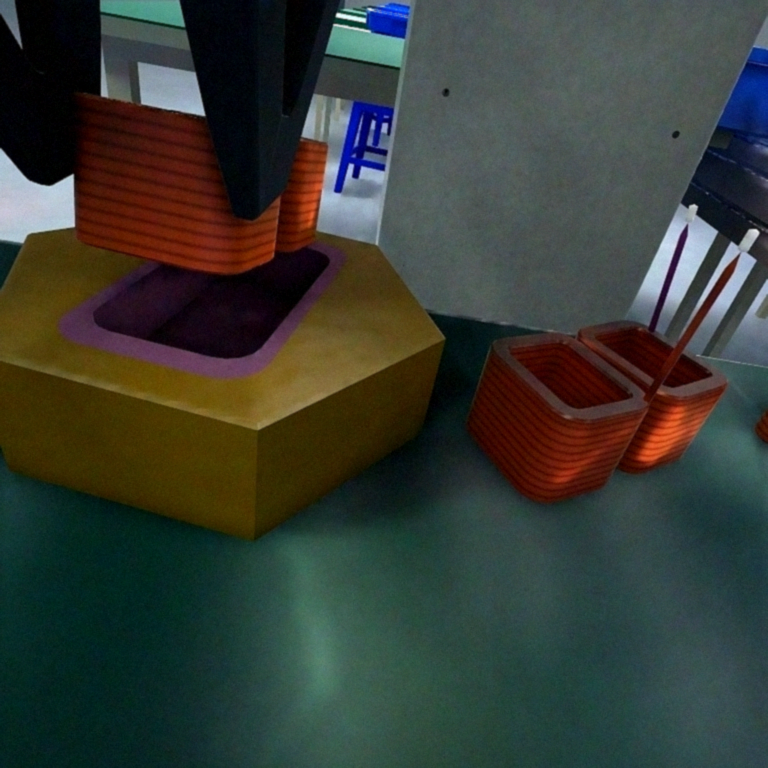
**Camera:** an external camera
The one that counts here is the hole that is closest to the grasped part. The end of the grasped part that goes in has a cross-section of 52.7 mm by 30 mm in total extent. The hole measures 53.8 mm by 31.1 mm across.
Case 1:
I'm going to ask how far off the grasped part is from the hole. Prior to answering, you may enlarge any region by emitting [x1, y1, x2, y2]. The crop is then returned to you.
[0, 0, 460, 460]
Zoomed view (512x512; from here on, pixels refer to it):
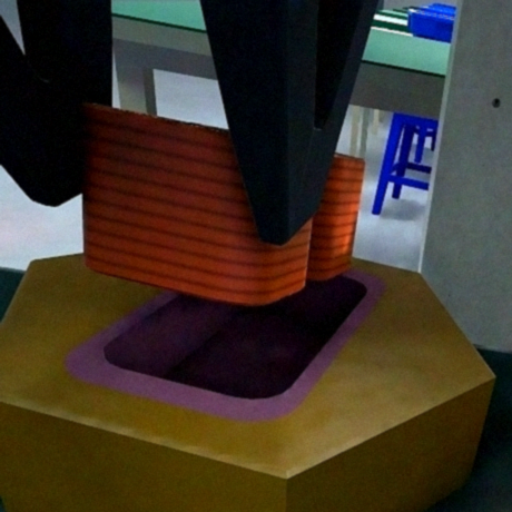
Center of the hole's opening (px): (255, 314)
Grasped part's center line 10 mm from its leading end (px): (244, 211)
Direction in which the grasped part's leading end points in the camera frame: [-0.19, 0.90, 0.39]
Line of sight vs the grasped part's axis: 78.7 degrees
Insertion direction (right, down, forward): [-0.16, 0.80, 0.57]
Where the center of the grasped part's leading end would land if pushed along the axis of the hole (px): (240, 304)
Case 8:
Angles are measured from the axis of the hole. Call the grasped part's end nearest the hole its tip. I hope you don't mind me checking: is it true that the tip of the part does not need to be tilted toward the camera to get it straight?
Yes
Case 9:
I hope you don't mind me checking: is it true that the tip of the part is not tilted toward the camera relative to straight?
No
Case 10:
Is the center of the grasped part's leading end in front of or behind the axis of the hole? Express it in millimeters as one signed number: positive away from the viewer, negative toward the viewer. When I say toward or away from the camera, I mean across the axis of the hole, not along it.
+4.1
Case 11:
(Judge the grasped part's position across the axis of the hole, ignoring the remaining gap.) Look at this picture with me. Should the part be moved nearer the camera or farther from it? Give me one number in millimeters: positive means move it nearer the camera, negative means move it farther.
+4.1 mm
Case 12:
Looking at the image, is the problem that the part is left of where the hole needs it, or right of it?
It's left of it.
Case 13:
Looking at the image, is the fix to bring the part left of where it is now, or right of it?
The fix is to bring it right.
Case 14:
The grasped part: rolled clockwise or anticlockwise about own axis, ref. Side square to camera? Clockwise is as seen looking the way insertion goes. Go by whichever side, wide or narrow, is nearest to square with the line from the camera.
Clockwise
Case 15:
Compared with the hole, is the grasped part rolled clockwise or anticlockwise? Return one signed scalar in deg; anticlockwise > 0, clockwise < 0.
0.0
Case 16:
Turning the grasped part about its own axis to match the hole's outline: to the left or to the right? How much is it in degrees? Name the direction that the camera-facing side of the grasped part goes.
0.0 degrees
